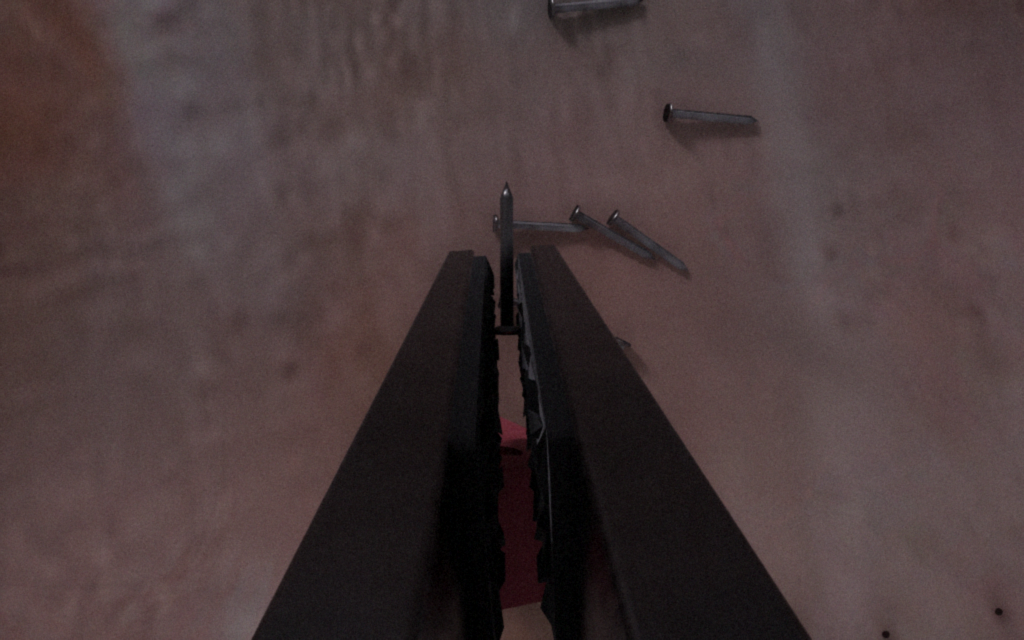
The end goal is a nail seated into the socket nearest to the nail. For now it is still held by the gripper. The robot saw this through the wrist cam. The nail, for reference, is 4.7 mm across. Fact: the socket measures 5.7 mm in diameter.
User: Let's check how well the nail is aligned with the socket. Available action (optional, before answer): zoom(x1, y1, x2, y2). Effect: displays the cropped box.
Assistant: zoom(290, 80, 750, 540)
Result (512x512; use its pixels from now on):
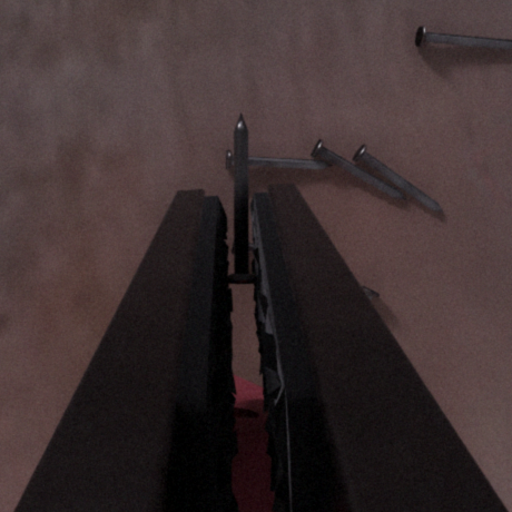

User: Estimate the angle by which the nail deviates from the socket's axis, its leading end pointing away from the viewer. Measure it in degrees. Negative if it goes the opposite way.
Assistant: 5

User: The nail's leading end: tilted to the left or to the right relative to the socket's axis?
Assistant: Right

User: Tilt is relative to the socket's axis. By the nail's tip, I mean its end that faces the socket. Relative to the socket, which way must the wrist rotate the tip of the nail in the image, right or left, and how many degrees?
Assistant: Left, 8 degrees

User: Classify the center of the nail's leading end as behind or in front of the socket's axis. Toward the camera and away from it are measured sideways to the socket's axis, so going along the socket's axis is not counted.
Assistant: In front

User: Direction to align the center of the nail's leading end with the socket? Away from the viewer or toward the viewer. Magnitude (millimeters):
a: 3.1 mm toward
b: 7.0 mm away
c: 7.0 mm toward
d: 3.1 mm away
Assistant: d

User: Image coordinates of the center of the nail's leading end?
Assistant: (241,282)

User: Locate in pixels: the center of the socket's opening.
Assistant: (241,412)

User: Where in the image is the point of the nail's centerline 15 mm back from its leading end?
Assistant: (241,177)

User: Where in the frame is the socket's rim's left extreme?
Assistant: (222,410)

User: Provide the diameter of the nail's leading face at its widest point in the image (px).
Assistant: 32

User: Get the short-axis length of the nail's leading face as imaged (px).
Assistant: 4

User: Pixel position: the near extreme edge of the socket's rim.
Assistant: (240,417)

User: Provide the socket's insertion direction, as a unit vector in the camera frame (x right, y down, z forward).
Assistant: [-0.14, 0.99, 0.00]

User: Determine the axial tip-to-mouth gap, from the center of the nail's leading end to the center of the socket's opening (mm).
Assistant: 19.5

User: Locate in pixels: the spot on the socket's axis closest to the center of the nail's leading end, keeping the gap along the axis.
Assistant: (258,283)
